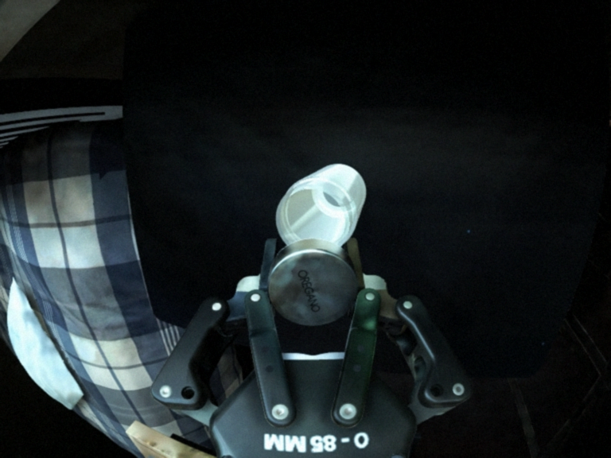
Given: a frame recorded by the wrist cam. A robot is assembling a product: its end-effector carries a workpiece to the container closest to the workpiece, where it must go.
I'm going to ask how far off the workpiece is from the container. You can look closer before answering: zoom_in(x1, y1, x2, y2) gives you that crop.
zoom_in(150, 60, 440, 350)
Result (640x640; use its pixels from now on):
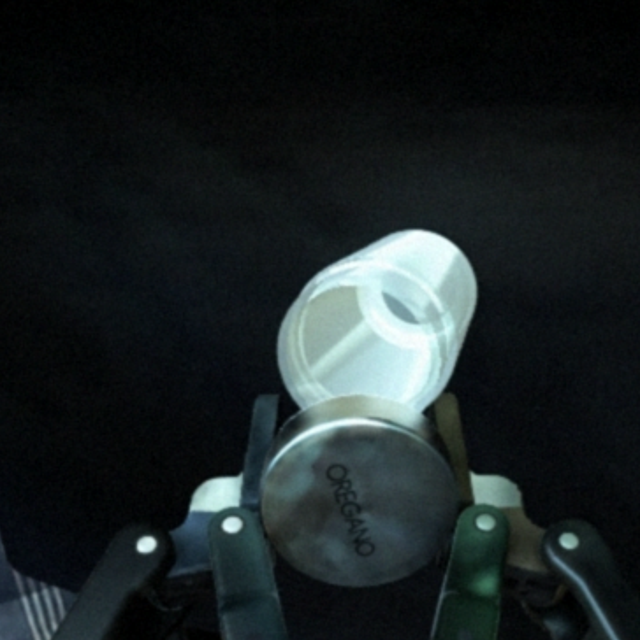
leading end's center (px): [357, 479]
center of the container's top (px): [356, 359]
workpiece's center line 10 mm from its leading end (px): [359, 502]
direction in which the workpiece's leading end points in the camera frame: [0.00, -0.37, 0.93]
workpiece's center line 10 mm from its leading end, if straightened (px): [346, 500]
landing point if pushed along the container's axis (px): [364, 467]

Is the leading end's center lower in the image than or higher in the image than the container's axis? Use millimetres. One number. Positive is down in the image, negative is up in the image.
27.3

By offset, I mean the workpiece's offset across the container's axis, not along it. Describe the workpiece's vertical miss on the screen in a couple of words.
Too far down

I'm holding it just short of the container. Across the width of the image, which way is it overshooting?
To the right.

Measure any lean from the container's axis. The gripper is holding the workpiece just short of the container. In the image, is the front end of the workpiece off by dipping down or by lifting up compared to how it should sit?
up

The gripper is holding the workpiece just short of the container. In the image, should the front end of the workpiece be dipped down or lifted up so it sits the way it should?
down
